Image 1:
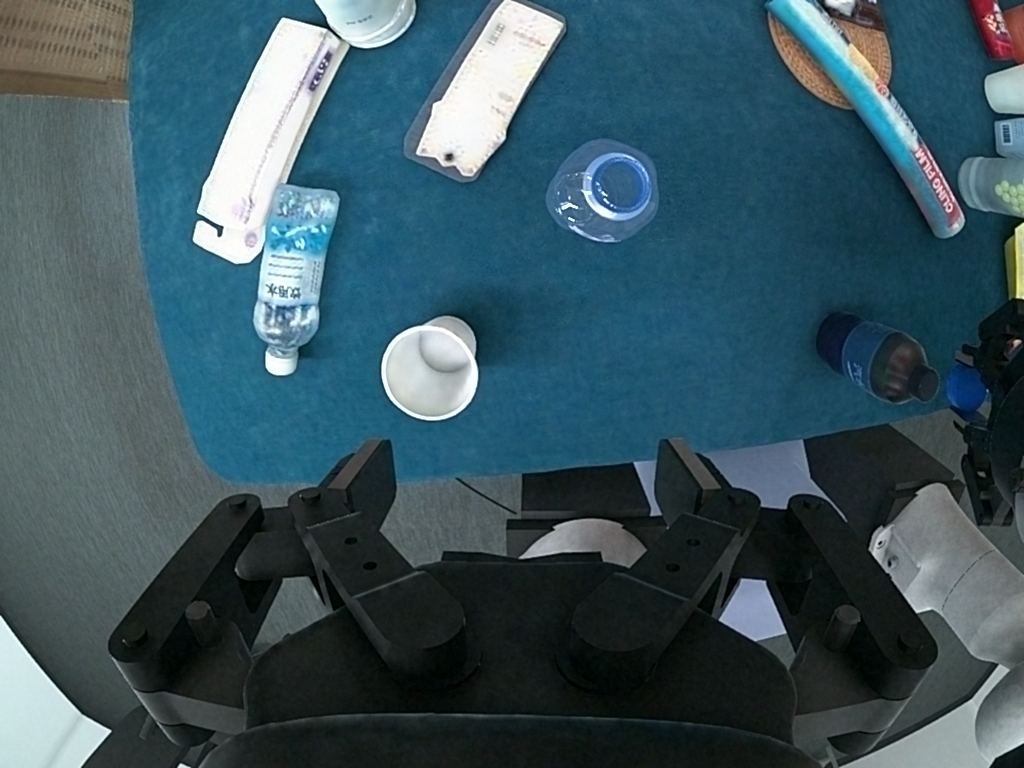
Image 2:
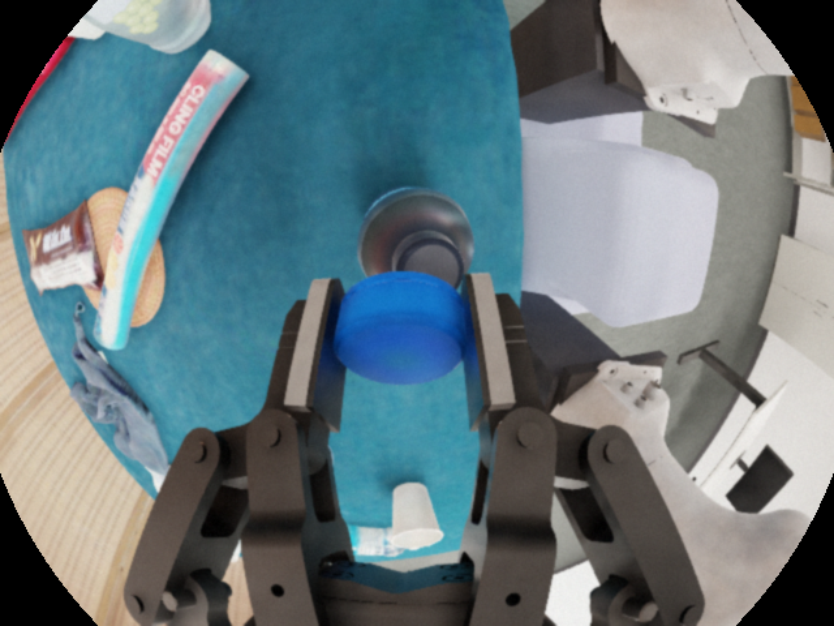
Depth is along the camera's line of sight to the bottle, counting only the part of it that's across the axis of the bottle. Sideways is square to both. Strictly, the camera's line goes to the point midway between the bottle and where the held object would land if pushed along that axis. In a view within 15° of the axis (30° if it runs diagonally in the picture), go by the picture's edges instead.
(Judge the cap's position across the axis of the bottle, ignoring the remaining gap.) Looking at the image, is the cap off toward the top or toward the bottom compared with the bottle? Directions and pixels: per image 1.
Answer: It's off toward the top of the image.
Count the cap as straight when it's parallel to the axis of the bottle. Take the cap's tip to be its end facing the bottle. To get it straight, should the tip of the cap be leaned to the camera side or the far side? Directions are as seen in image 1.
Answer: Lean it 25.7° to the camera side.
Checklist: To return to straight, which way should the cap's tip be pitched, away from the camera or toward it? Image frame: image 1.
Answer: The tip should be pitched 25.7° toward the camera.
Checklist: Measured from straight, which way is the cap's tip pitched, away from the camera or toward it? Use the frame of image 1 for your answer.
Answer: The tip is pitched 25.7° away from the camera.
